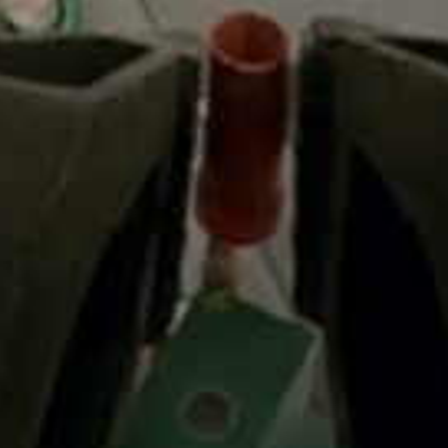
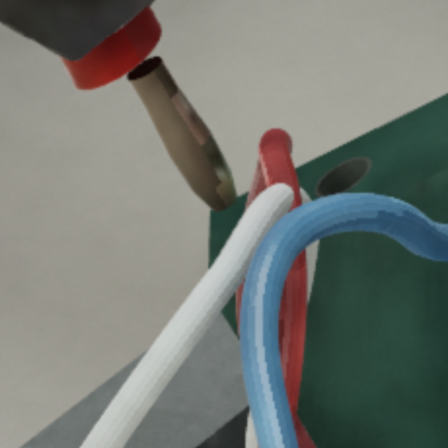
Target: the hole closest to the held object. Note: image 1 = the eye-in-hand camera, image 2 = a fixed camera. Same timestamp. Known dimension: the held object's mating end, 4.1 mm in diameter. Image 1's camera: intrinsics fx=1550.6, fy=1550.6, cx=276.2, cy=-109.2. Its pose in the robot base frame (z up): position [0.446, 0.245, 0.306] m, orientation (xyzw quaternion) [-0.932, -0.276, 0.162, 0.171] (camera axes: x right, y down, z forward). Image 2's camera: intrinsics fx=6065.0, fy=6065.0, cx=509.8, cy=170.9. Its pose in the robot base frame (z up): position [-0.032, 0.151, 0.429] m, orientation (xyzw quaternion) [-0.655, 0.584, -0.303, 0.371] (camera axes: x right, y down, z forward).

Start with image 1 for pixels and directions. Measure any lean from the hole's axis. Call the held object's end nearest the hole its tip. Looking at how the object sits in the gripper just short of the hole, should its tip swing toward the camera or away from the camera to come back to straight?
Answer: Its tip should swing 3° toward the camera.
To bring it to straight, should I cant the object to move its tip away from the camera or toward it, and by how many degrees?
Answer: Tip toward the camera, 3°
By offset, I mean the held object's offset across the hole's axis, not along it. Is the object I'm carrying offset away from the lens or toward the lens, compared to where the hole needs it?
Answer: It's offset away from the lens.
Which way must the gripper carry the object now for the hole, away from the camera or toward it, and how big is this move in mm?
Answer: Toward the camera, 9.9 mm.
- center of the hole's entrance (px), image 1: (207, 412)
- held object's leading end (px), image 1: (217, 303)
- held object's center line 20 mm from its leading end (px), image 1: (226, 201)
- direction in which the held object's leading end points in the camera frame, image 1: [-0.07, 0.68, 0.73]
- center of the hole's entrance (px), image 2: (342, 177)
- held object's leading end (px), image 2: (225, 203)
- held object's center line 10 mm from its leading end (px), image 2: (172, 110)
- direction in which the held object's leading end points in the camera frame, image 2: [0.43, 0.80, 0.41]
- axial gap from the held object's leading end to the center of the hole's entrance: 4.5 mm
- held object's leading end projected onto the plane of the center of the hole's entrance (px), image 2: (250, 244)
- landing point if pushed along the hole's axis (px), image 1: (215, 325)
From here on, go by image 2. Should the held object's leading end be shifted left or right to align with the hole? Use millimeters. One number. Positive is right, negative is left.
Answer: 9.8
